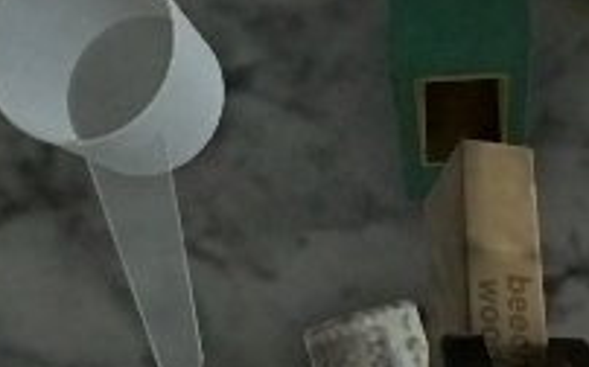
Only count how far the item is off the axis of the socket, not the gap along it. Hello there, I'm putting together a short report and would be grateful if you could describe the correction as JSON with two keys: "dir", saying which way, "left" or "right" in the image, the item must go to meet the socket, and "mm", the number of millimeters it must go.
{"dir": "left", "mm": 2.3}
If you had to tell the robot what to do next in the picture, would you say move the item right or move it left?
I'd say move it left.
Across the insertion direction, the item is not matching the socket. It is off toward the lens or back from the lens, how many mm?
Toward the lens, 4.1 mm.
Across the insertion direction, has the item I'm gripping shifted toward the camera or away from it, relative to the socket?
It has shifted toward the camera.
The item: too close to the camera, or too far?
Too close
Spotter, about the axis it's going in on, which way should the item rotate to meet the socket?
Counterclockwise
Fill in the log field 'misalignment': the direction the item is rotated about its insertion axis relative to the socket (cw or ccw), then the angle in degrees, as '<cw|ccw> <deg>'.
cw 19
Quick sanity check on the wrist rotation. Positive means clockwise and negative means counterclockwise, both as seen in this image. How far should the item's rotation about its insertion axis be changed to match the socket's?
-19°
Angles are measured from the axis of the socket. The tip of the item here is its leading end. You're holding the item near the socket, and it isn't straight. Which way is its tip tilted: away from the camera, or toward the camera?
toward
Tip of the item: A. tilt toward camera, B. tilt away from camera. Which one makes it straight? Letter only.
B
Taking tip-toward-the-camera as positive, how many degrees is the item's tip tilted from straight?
4 degrees
